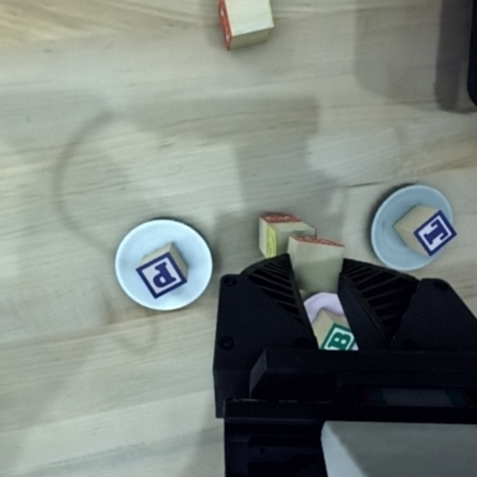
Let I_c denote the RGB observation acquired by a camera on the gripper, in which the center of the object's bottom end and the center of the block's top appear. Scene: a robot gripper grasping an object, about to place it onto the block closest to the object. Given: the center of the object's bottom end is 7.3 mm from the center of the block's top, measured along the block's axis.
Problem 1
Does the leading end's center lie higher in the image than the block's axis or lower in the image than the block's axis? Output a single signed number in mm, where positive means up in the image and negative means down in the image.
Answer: -4.5
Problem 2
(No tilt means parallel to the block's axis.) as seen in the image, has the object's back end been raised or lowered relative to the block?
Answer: it's been raised.
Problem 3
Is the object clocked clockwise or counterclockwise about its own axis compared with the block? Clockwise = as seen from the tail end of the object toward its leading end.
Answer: Clockwise
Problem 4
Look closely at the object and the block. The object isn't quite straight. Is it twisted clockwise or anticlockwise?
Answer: clockwise
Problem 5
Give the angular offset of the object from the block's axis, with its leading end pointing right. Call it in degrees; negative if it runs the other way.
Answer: 7.5
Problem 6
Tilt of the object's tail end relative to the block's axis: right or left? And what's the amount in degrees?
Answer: Left, 7.5°
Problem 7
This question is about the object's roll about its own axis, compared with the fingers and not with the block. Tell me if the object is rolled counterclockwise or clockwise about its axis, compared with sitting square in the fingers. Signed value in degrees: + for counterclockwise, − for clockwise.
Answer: -5.9
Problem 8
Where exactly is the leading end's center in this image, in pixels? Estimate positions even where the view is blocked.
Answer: (307, 258)
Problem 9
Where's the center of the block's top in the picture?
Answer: (296, 250)
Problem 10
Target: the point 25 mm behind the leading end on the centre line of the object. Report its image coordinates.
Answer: (316, 266)
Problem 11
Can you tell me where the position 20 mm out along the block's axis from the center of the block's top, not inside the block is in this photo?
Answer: (305, 258)
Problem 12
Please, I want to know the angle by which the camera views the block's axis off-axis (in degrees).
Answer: 24.0°
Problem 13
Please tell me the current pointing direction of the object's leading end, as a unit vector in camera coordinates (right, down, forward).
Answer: [0.01, -0.11, 0.99]
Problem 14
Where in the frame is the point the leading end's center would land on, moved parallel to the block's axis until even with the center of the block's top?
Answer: (303, 255)
